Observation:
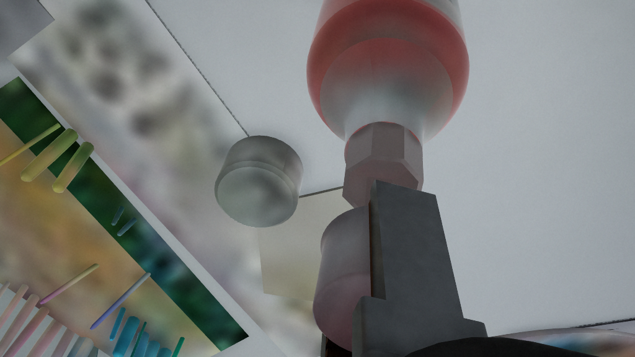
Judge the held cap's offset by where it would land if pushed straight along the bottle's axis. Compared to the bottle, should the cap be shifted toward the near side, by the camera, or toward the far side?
Toward the near side, 1.7 mm.
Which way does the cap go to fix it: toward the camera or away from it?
Toward the camera, 1.7 mm.
